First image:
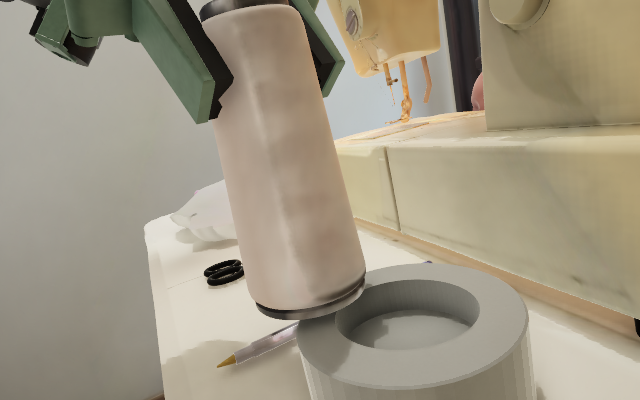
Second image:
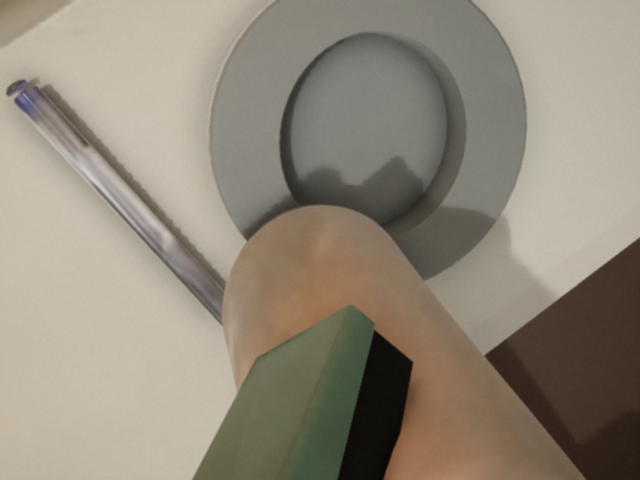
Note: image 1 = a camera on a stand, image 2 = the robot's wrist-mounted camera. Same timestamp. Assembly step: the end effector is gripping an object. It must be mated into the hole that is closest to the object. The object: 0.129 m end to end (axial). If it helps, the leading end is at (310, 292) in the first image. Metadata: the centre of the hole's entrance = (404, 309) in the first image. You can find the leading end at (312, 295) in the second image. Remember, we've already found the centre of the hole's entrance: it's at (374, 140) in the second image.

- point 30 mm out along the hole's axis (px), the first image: (391, 241)
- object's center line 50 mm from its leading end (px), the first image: (287, 191)
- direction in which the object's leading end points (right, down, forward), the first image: [0.20, 0.95, 0.22]
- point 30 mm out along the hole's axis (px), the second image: (407, 155)
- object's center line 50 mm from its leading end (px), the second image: (351, 373)
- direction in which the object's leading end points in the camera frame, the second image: [-0.18, -0.26, 0.95]
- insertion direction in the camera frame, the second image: [-0.18, -0.26, 0.95]
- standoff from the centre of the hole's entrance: 2.8 mm
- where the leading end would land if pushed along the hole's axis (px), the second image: (311, 292)
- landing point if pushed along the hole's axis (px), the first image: (311, 297)
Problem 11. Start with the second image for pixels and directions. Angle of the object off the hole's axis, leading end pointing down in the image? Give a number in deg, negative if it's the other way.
0
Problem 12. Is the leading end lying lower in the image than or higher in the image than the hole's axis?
lower
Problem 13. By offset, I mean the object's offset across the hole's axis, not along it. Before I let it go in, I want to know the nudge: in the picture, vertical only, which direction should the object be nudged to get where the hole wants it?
Up
